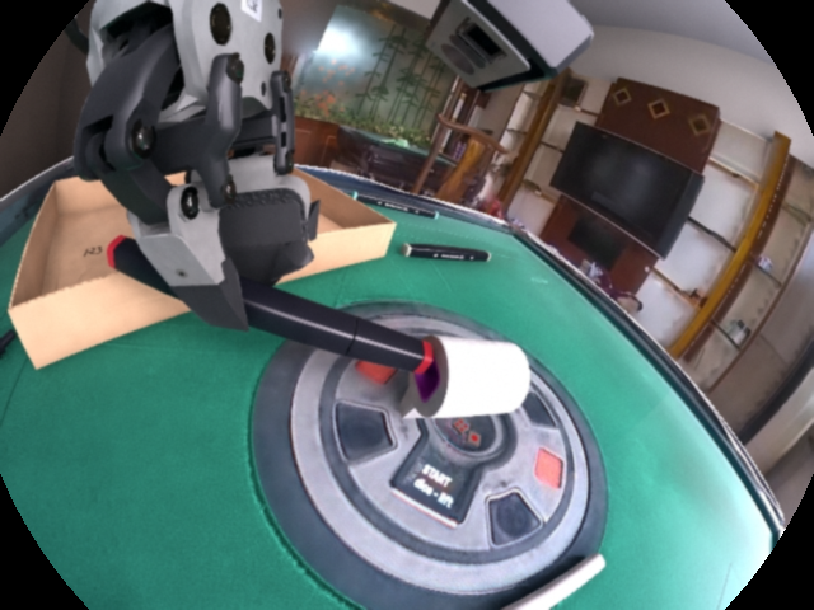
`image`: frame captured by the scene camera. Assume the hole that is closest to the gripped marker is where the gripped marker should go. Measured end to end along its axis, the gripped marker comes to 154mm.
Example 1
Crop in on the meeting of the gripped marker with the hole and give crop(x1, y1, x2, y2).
crop(290, 280, 460, 450)
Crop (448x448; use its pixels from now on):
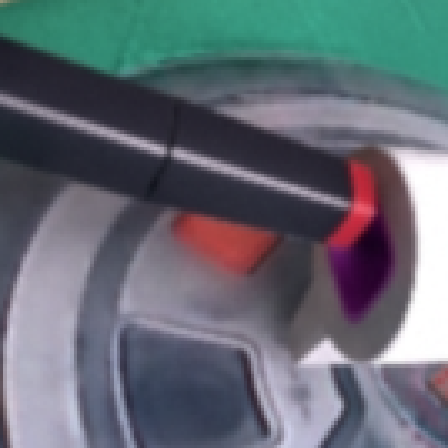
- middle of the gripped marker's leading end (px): (359, 208)
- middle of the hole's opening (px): (358, 254)
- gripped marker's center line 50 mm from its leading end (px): (81, 123)
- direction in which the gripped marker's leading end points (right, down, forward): [0.89, 0.32, 0.33]
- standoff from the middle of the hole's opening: 1.2 mm
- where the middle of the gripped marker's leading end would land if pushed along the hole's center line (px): (365, 209)
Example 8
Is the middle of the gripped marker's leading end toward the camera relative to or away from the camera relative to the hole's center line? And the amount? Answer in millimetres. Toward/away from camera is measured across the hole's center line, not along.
toward, 1.7 mm
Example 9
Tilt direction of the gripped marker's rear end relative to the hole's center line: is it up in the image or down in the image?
up
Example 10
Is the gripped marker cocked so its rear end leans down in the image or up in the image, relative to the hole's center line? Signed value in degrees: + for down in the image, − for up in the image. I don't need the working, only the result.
-11
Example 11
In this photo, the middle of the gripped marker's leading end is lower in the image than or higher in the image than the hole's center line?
higher
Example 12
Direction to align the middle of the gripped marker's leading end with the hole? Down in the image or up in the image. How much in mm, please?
down, 8.0 mm
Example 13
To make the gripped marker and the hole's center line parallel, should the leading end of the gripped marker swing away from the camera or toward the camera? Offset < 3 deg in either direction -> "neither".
neither
